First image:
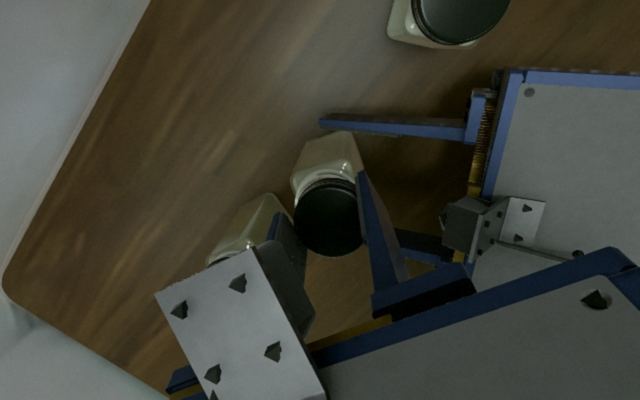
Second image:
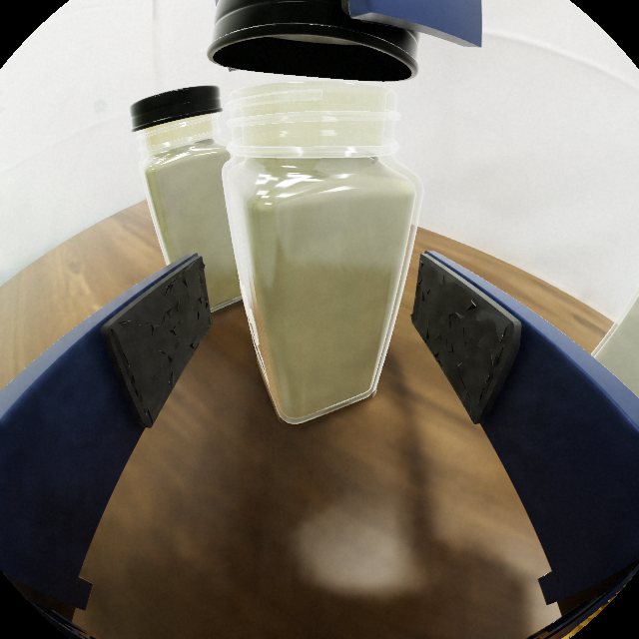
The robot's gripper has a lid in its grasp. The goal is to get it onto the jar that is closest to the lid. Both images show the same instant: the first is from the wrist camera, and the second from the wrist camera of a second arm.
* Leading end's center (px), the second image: (312, 62)
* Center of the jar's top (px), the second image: (313, 86)
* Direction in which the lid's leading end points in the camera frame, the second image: [-0.11, 0.76, 0.64]
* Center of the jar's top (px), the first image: (327, 209)
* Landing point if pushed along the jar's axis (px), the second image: (312, 85)
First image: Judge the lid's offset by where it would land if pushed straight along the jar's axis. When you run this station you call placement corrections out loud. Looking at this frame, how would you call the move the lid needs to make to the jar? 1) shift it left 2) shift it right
1
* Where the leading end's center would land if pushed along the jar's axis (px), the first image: (334, 210)
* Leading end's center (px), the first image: (333, 214)
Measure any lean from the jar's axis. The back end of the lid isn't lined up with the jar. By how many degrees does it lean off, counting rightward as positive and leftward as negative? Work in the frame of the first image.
-4.0°
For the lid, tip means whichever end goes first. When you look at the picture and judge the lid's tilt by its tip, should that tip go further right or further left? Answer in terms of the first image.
The tip should go further left.
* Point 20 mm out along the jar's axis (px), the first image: (324, 226)
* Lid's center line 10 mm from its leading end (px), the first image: (331, 221)
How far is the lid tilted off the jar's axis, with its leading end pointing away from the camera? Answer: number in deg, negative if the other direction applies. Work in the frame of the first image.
5.5
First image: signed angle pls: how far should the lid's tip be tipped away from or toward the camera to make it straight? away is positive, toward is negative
-5.5°
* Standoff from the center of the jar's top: 5.2 mm
